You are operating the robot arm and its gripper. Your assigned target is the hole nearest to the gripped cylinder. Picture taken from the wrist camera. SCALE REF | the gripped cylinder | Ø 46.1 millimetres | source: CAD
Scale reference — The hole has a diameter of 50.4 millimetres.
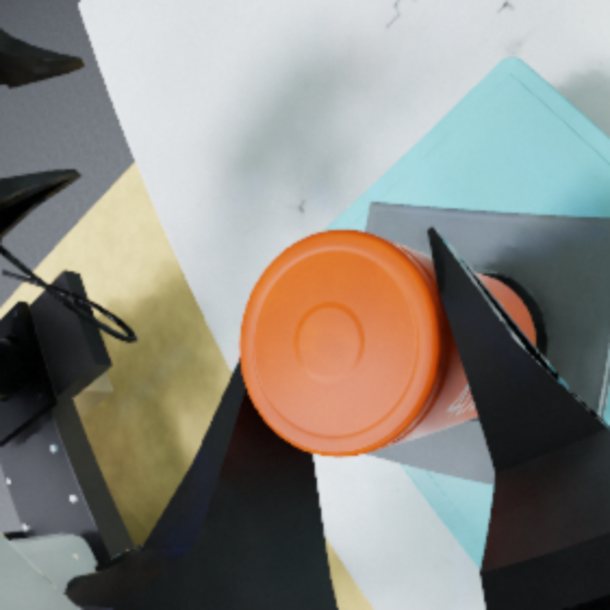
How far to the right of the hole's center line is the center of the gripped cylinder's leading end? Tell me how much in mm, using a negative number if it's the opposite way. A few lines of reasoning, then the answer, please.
Leading end at (464, 345), hole at (469, 345)
Gap along the axis ≈ 6.5 mm
Pushed straight in, it lands at (469, 345)
Its miss has a component of 0.7 px to the right
Scale that way ≈ 2.98 px/mm
Offset = 0.7 / 2.98 = 0.2 mm
Final answer: 0.2
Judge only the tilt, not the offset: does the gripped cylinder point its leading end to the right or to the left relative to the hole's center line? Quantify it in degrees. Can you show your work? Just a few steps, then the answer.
Leading end at (464, 345)
50 mm back along its center line: (395, 345)
If it were straight, that would be at (408, 350)
The difference has a component of 13.7 px to the left
At about 3.97 px/mm, that's 13.7 / 3.97 = 3.5 mm
Its tail end leans asin(3.5 / 50) = 4° that way, so its leading end points to the right
Final answer: Right, 4°
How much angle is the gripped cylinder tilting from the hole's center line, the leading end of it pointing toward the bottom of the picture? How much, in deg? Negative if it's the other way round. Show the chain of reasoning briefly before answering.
Leading end at (464, 345)
50 mm back along its center line: (395, 345)
If it were straight, that would be at (408, 350)
The difference has a component of 5.3 px toward the top of the picture
At about 4.13 px/mm, that's 5.3 / 4.13 = 1.3 mm
Its tail end leans asin(1.3 / 50) = 1° that way, so its leading end points toward the bottom of the picture
Final answer: 1
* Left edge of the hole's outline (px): (395, 348)
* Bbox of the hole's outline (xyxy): [396, 269, 546, 421]
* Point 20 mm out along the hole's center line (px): (451, 346)
